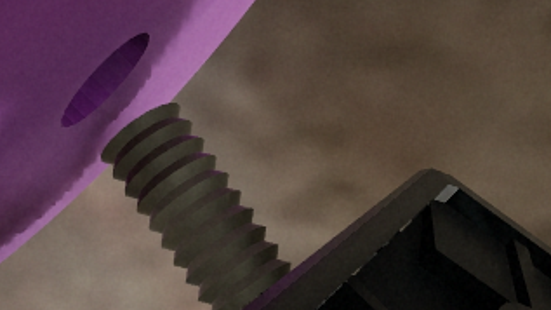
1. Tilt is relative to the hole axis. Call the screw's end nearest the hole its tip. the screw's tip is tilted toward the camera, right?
no
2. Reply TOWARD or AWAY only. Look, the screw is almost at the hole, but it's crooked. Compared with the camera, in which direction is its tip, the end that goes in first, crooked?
AWAY
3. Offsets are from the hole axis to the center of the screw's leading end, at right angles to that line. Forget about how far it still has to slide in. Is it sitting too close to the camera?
No
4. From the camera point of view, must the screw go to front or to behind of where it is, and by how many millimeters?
To front, 7 mm
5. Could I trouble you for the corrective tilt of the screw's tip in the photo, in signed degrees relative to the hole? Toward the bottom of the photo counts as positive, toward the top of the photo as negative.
+10°
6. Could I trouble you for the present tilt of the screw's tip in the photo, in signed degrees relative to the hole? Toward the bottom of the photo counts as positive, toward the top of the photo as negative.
-10°
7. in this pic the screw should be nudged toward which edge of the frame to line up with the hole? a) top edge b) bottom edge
a
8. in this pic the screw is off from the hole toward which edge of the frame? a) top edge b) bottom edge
b
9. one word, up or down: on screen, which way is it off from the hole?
down
